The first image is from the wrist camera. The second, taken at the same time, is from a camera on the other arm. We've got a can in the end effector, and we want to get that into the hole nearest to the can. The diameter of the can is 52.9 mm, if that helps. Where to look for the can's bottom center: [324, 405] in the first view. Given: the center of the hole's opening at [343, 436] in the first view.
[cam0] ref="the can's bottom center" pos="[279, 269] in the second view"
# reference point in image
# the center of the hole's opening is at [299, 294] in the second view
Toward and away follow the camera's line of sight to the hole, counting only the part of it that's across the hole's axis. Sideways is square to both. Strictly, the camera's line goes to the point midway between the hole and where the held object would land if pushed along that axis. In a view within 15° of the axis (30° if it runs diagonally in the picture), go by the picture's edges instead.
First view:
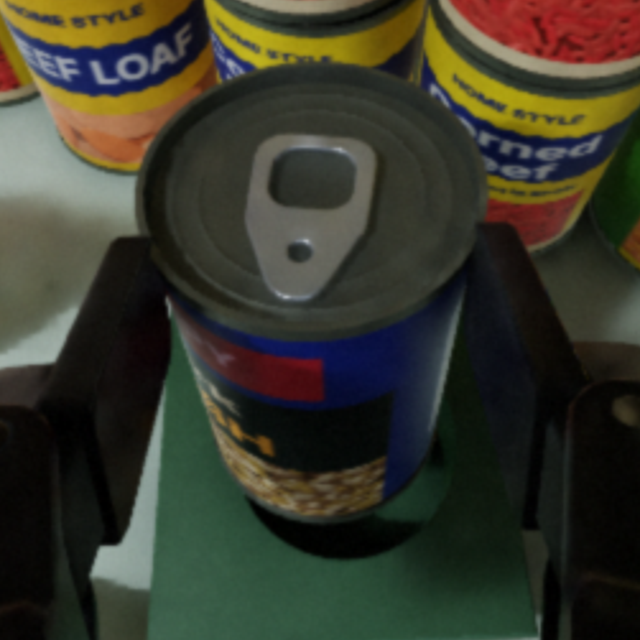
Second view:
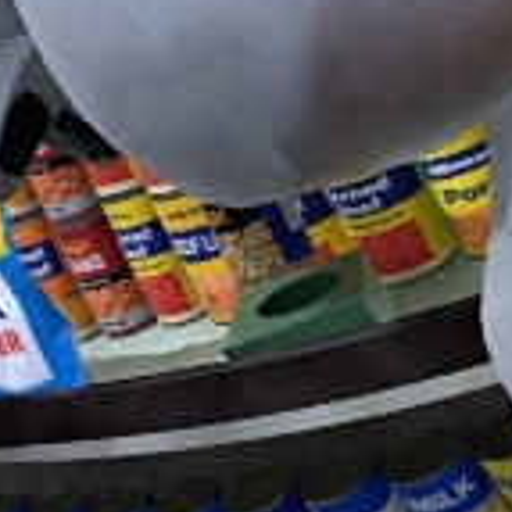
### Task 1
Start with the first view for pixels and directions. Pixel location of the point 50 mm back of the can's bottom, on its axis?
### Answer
[318, 290]

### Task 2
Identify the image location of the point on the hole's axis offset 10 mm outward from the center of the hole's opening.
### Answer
[343, 425]

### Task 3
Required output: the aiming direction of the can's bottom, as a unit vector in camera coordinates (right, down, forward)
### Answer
[0.02, 0.63, 0.77]

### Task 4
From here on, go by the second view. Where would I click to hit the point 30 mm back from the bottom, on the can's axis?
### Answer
[253, 218]

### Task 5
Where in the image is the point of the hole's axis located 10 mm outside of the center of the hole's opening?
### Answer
[289, 277]

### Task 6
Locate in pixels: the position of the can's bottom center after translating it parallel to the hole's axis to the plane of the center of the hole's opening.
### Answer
[292, 294]

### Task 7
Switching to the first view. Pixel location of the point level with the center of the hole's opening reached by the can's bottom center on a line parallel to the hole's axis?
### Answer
[326, 423]

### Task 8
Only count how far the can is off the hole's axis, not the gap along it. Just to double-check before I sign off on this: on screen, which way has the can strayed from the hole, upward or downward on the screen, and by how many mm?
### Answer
Upward, 3 mm

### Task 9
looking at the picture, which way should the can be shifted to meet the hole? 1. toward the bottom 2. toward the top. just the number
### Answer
1

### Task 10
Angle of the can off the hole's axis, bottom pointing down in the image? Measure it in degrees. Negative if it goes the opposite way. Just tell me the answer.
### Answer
8

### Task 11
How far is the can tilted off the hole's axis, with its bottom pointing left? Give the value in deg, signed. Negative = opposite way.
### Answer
0
